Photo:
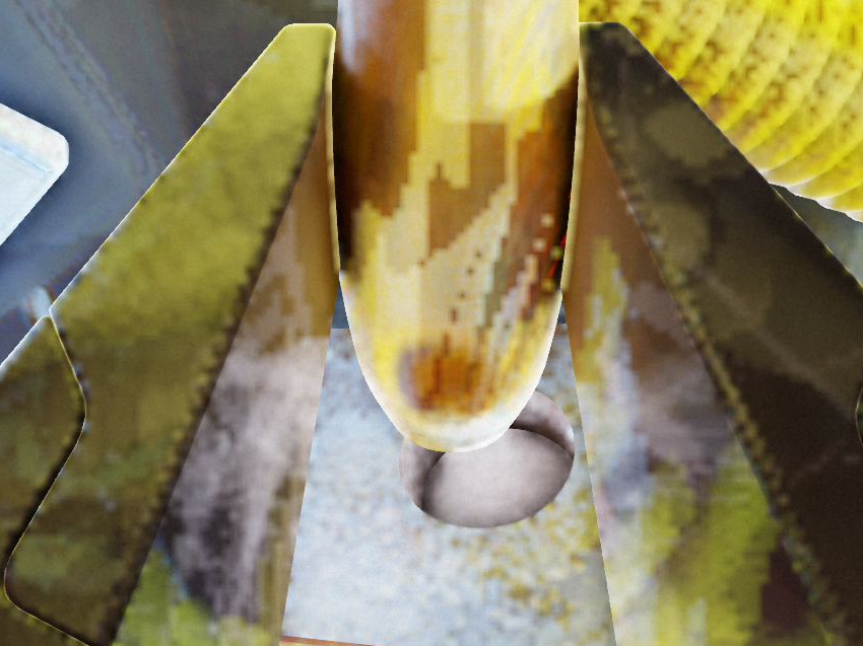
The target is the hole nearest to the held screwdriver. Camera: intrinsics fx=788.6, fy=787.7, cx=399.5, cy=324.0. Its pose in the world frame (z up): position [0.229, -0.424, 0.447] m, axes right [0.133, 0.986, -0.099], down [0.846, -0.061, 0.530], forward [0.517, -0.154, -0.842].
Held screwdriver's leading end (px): [454, 419]
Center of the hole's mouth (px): [484, 450]
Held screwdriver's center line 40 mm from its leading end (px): [453, 57]
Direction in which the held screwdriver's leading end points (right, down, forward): [0.05, 0.78, 0.62]
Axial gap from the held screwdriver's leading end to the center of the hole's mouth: 16.1 mm
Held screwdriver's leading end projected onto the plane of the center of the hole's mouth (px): [481, 487]
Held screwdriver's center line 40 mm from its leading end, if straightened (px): [339, 129]

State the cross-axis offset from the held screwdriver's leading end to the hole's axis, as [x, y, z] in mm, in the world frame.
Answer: [-1.7, 0.5, -4.8]

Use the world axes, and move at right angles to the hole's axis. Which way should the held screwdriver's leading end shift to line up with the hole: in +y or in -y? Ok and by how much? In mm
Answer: +y, 0.5 mm

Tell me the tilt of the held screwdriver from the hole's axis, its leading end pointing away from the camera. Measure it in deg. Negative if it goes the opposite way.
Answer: -9

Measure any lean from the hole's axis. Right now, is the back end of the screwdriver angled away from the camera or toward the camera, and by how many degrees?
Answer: Away from the camera, 9 degrees

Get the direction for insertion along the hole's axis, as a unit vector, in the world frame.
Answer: [0.94, 0.10, -0.33]

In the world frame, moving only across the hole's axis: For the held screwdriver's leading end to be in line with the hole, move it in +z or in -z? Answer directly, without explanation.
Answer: -z

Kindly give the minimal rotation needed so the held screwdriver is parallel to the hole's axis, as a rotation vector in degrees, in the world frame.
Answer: [3, 13, 11]

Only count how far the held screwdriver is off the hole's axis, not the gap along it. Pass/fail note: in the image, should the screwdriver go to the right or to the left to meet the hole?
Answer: To the right

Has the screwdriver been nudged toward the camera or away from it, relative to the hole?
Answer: Toward it

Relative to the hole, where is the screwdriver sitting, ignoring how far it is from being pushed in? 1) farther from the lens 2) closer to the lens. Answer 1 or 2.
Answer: 2

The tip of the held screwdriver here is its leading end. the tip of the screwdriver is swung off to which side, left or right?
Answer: left
